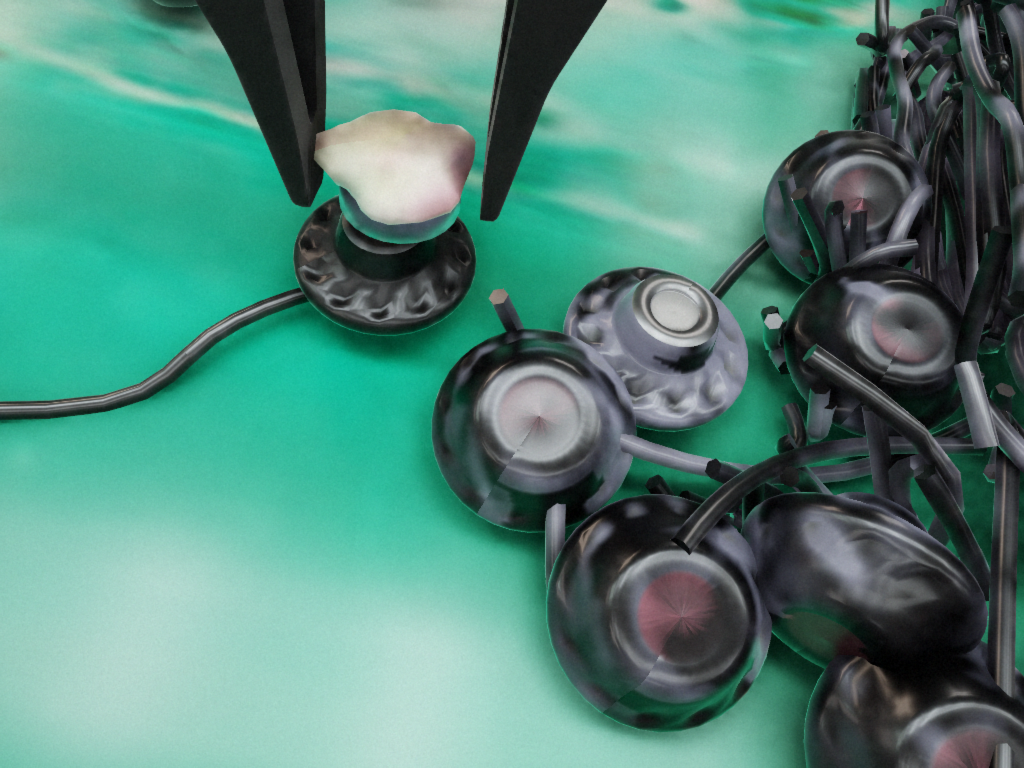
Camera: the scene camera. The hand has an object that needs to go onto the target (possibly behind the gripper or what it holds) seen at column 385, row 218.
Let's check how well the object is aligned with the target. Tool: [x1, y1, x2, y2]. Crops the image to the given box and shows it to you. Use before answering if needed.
[310, 100, 500, 290]
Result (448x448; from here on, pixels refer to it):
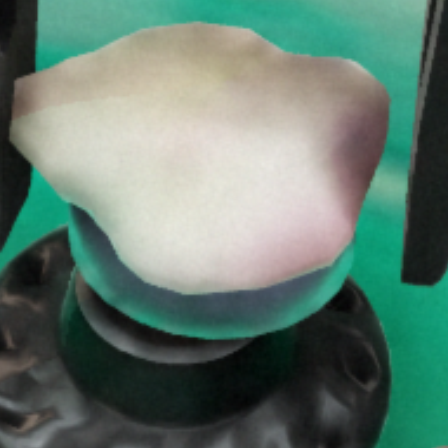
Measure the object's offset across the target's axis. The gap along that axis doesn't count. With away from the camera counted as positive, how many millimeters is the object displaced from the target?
1.6 mm
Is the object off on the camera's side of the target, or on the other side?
the other side
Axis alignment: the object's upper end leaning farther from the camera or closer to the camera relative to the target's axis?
farther
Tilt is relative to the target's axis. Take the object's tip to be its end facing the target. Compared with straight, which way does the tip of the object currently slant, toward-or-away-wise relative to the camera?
Toward the camera
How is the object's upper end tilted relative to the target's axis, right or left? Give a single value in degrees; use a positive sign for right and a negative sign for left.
1
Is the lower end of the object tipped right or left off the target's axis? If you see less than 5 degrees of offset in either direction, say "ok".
ok
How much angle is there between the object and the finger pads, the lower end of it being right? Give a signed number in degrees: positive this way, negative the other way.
-1
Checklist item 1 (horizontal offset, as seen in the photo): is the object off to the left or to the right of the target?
Right
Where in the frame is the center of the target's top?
(177, 280)
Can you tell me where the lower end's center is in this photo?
(213, 233)
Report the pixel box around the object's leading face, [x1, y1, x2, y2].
[67, 136, 355, 339]
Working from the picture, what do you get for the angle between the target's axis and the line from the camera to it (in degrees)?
42 degrees
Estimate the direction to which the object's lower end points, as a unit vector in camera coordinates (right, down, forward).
[-0.14, 0.53, 0.84]
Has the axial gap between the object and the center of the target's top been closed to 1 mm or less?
no
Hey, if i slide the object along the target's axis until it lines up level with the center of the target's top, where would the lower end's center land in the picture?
(213, 267)
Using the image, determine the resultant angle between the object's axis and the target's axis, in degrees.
3 degrees
